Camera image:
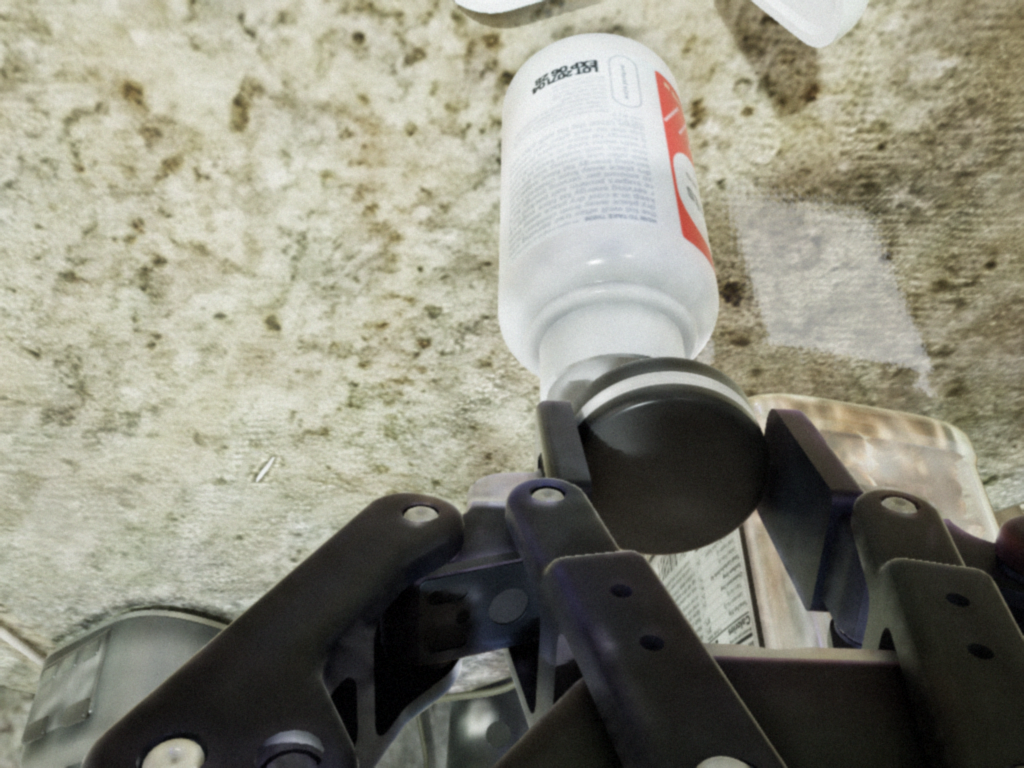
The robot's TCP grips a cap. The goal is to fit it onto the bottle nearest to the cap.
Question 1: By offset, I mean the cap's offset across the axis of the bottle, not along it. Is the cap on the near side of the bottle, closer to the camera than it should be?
No
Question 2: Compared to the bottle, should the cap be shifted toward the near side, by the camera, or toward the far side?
Toward the near side, 1.8 mm.
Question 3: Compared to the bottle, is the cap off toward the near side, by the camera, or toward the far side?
Toward the far side, 1.8 mm.
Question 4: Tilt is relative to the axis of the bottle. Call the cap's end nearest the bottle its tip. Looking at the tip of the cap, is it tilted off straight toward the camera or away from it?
Away
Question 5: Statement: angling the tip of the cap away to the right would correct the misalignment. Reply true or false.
true
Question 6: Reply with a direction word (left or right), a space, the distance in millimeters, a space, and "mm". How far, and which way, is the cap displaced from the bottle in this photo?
right 8.0 mm
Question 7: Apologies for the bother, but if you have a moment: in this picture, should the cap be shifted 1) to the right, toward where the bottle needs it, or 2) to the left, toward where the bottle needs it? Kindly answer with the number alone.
2
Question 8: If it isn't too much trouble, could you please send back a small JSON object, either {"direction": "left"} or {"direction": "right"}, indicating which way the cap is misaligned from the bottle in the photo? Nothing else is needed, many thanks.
{"direction": "right"}
